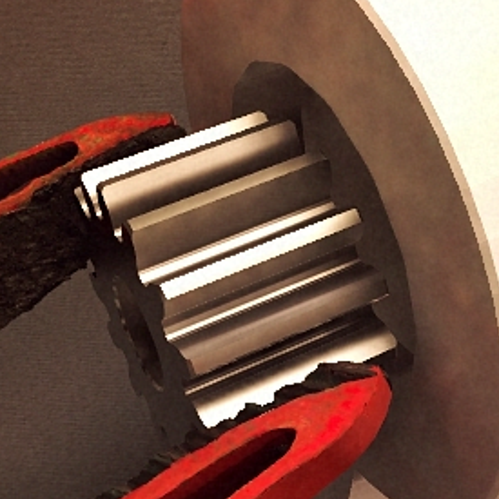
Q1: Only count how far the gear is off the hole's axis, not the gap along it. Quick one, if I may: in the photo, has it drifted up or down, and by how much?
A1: Down, 3.1 mm

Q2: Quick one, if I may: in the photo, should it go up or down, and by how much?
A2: Up, 3.1 mm

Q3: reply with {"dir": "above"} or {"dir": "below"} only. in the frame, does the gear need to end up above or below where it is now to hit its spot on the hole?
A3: {"dir": "above"}

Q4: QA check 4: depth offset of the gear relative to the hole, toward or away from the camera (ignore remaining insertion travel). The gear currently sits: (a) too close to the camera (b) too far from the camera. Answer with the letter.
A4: b
